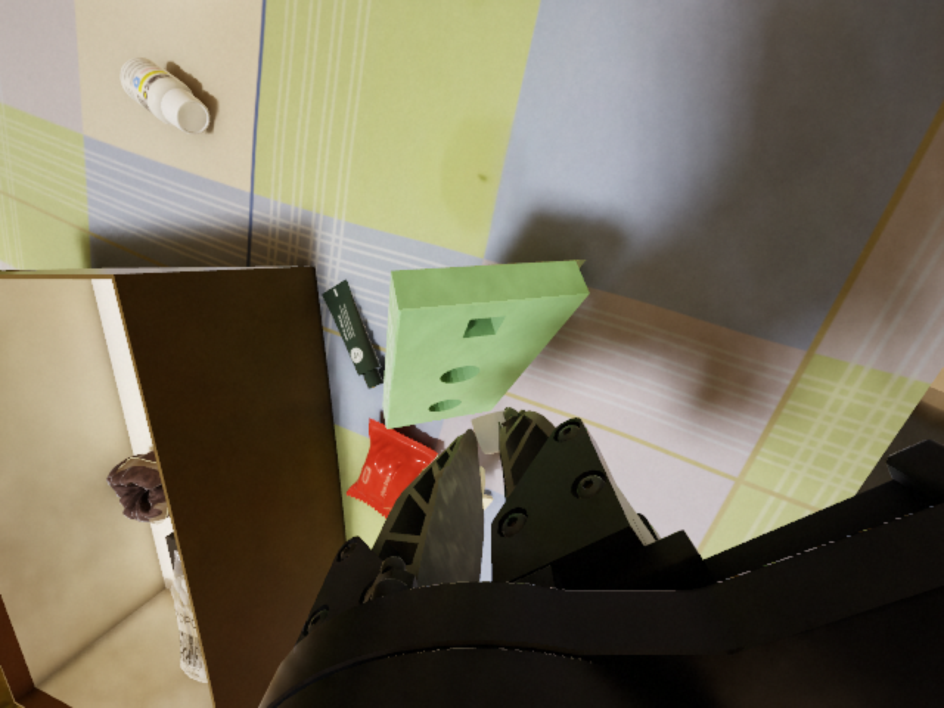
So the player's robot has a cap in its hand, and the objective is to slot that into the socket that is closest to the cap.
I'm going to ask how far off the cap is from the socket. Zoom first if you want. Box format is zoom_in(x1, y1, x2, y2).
zoom_in(380, 310, 560, 490)
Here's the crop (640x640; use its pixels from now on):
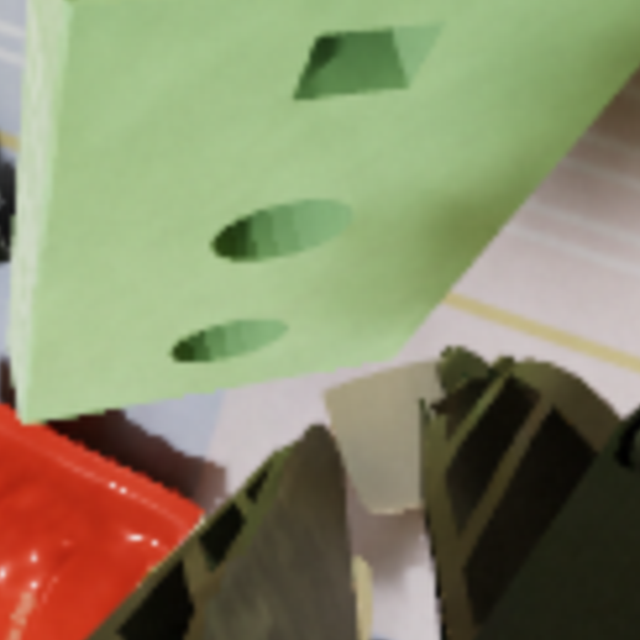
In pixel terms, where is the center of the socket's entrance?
[283, 231]
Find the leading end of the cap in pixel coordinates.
[389, 376]
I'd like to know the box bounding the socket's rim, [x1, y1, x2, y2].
[210, 199, 354, 261]
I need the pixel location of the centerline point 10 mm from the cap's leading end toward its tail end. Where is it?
[413, 467]
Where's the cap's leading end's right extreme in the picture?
[458, 358]
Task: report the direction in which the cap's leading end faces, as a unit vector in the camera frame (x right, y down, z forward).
[-0.24, -0.93, 0.26]
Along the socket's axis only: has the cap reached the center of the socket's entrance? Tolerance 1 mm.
No
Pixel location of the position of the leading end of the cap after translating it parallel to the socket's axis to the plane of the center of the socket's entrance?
[342, 199]
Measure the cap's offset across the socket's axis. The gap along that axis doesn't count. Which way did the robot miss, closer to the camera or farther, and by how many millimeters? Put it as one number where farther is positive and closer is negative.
-5.3 mm
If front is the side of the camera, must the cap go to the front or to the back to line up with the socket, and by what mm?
To the back, 5.3 mm.
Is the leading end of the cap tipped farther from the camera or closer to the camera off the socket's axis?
Closer
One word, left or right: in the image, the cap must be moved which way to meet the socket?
left
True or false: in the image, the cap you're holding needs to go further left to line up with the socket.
True
